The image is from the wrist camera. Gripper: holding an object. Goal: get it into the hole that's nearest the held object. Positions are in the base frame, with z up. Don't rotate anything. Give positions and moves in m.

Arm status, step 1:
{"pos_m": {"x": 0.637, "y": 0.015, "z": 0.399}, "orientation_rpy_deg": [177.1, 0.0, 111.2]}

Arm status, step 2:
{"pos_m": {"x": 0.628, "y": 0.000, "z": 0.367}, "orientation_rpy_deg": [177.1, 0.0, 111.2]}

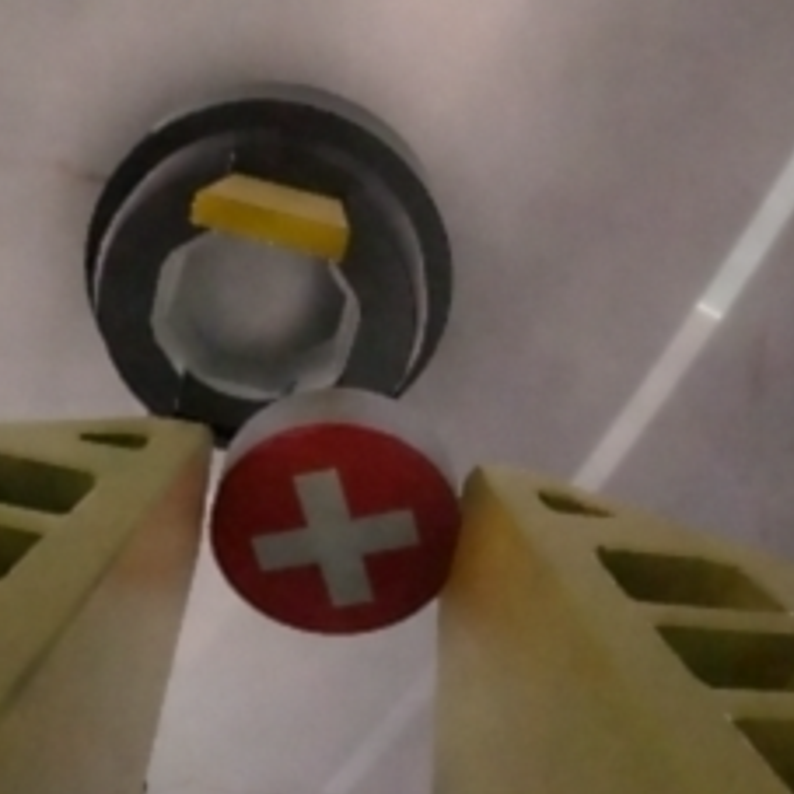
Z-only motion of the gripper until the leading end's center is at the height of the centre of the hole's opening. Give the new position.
{"x": 0.628, "y": 0.000, "z": 0.330}
